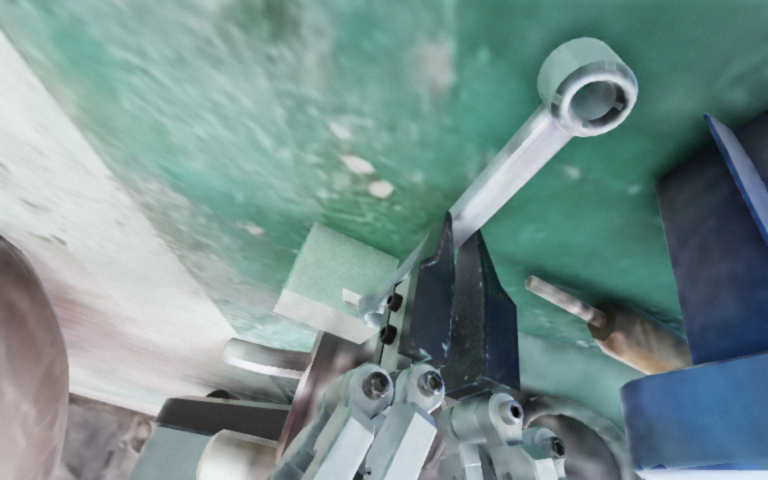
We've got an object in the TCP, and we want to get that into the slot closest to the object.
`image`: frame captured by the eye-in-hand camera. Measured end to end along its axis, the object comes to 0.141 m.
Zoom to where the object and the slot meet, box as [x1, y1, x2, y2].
[290, 270, 410, 390]
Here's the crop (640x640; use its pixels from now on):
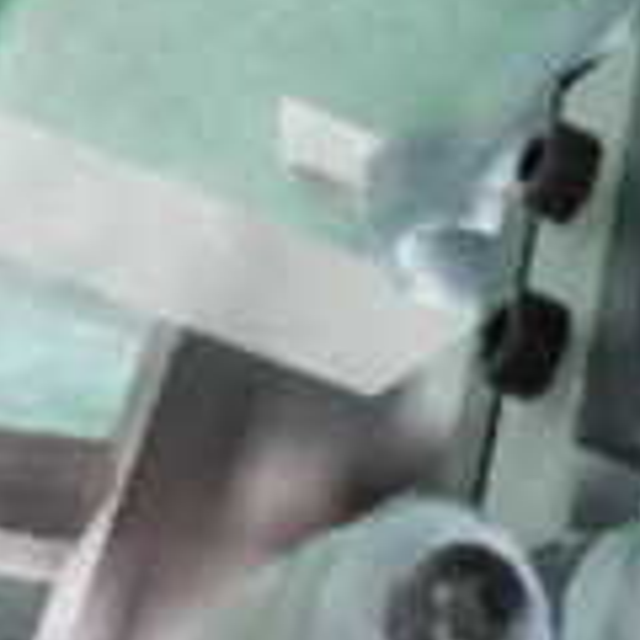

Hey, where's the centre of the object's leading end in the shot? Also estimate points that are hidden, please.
[421, 278]

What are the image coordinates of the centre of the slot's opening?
[366, 173]

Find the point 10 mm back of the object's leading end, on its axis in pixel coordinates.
[470, 227]

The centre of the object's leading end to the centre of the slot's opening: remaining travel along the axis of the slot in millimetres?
13.5 mm

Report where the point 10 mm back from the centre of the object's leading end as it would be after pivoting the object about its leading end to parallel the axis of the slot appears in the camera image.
[463, 245]

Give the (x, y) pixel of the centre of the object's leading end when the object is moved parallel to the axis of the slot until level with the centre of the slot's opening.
[369, 318]

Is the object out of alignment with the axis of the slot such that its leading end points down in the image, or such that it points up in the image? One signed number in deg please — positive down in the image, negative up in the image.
+10.4

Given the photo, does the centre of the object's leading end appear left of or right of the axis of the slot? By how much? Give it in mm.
0.9 mm right

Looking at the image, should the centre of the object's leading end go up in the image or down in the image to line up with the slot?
up

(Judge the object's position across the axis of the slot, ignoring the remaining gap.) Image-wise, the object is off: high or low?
Low
